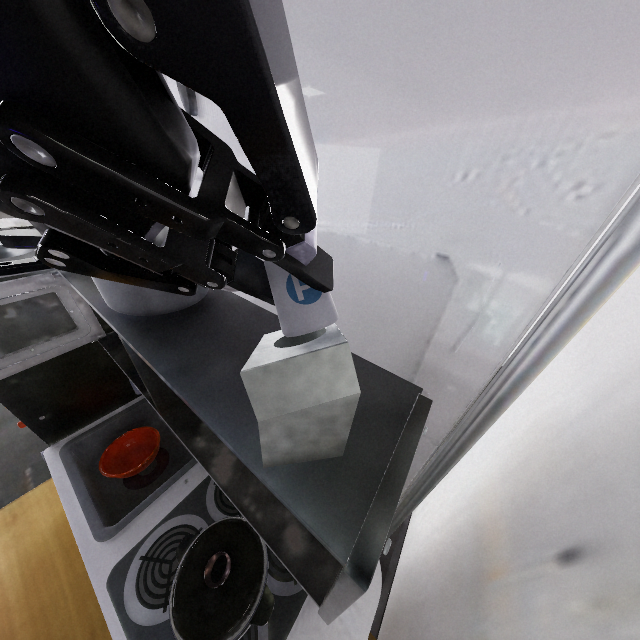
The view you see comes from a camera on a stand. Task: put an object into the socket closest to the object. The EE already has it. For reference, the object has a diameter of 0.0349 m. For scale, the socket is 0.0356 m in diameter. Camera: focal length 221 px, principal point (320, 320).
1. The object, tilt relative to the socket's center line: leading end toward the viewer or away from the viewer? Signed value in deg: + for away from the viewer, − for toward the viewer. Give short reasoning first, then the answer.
If it were straight, the object would be seen about 76° from end-on
It's seen about 83° from end-on
Its rear end leans 83 - 76 = 7° away from the viewer, so its leading end points toward the viewer
Answer: -7
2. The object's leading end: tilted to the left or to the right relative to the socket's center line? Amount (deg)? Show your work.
Leading end at (312, 328)
30 mm back along its center line: (296, 280)
If it were straight, that would be at (298, 279)
The difference has a component of 1.3 px to the left
At about 1.73 px/mm, that's 1.3 / 1.73 = 0.8 mm
Its rear end leans asin(0.8 / 30) = 2° that way, so its leading end points to the right
Answer: right, 2°
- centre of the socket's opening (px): (300, 336)
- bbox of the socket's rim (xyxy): [273, 327, 326, 347]
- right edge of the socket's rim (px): (326, 328)
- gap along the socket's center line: 5.5 mm
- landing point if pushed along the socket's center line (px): (314, 337)
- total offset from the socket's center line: 14.4 mm
